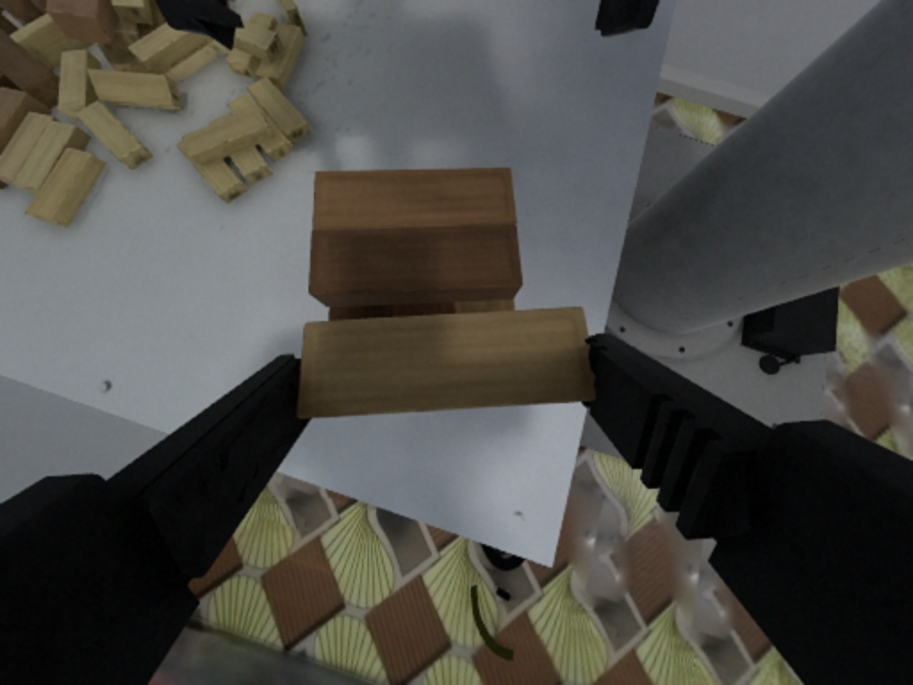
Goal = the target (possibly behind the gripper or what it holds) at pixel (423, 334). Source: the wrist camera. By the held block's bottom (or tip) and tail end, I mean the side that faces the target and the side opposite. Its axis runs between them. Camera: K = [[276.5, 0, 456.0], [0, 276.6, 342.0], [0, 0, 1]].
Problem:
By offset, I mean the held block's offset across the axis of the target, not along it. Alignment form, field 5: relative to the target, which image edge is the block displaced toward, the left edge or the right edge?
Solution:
Right edge

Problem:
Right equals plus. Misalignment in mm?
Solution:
8.7 mm

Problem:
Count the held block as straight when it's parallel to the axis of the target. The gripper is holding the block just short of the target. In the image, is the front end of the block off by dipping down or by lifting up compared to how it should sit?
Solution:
down

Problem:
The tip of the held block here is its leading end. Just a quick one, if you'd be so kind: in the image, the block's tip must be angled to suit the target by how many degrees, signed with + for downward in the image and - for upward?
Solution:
-3.5°

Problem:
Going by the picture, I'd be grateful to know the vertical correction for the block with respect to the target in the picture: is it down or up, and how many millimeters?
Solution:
Up, 13.8 mm

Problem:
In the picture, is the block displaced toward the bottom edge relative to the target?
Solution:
Yes

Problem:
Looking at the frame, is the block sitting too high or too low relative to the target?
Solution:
Too low
